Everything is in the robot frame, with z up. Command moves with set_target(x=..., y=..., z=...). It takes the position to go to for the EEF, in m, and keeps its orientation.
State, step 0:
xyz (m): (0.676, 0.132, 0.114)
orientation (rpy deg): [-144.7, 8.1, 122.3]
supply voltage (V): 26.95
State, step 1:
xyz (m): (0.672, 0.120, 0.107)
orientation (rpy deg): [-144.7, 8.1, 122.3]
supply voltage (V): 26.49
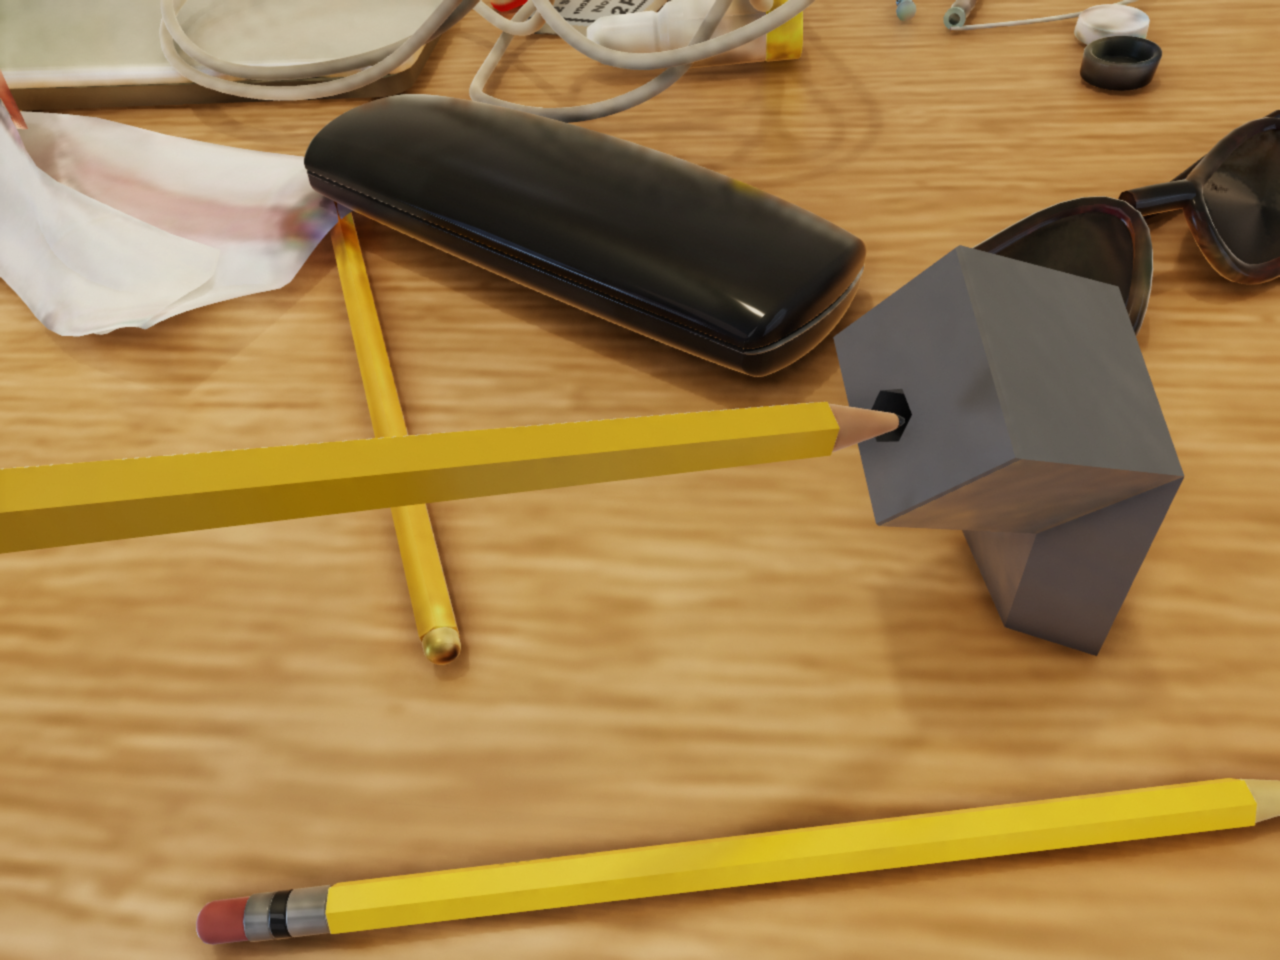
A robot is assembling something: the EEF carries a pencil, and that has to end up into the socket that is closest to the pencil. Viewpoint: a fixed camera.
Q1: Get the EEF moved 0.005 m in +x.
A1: set_target(x=0.677, y=0.120, z=0.107)
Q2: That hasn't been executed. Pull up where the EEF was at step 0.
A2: (0.676, 0.132, 0.114)
